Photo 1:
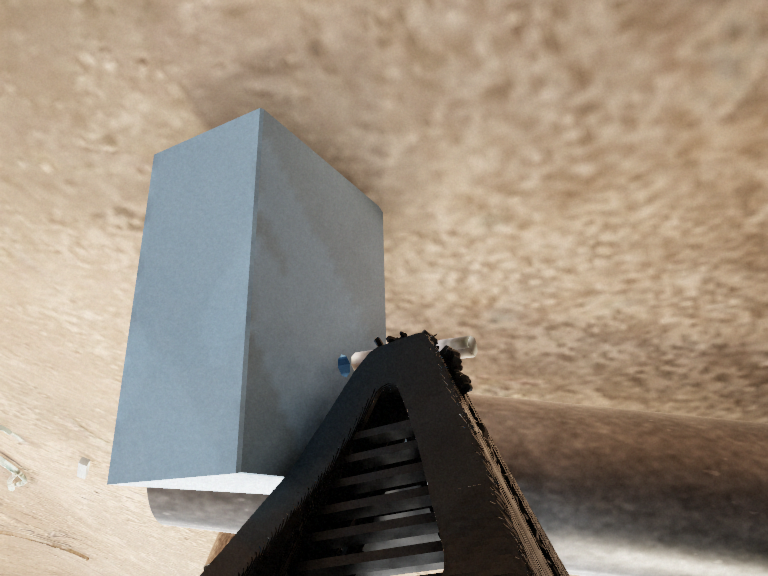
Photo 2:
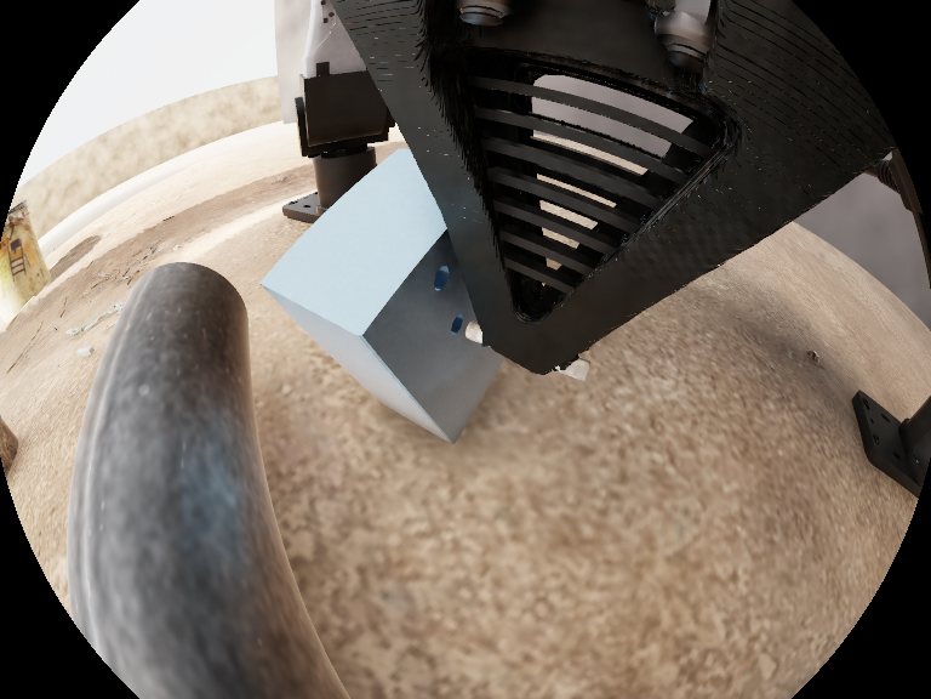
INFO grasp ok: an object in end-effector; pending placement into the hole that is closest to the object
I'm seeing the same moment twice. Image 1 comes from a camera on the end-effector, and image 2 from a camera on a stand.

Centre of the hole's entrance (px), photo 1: [344, 365]
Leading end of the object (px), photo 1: [355, 362]
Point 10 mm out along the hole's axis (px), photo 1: [380, 359]
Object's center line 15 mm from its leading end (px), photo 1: [411, 354]
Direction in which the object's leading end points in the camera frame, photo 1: [-0.85, 0.18, 0.50]
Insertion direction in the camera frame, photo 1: [-0.87, 0.21, 0.45]
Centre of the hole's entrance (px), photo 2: [457, 324]
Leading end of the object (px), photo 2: [469, 329]
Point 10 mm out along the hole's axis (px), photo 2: [493, 339]
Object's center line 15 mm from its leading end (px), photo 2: [526, 349]
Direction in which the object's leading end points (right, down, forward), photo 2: [-0.86, -0.32, 0.39]
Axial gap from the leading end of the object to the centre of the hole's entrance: 3.3 mm
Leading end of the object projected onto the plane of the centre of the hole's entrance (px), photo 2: [457, 324]
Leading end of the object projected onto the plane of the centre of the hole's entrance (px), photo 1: [343, 364]
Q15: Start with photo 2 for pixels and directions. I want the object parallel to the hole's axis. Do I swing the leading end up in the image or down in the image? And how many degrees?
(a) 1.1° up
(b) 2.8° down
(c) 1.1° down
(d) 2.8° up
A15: d
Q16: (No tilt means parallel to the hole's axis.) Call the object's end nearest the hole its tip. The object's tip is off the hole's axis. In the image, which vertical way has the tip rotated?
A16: Down
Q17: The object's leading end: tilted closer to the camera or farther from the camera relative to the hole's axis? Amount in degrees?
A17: 1.4° farther
